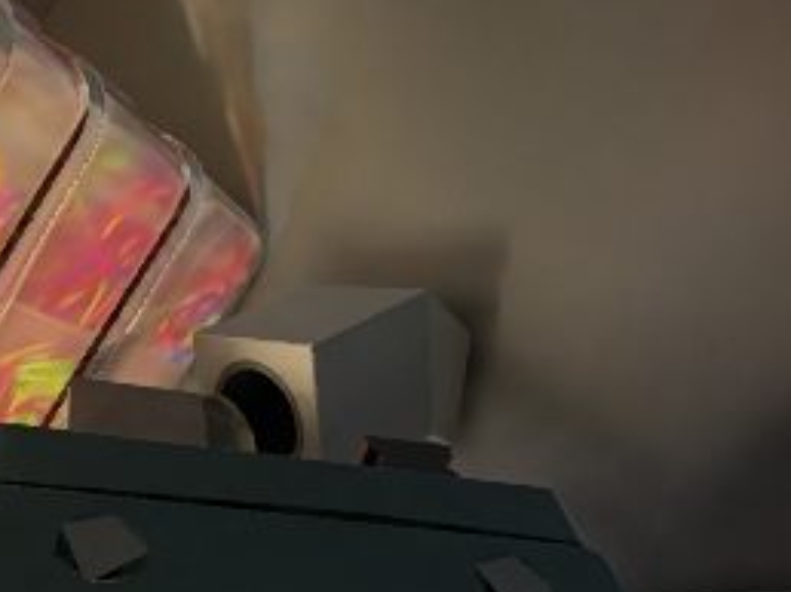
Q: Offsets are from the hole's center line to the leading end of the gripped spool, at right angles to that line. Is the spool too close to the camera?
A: No.
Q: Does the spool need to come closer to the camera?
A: Yes.
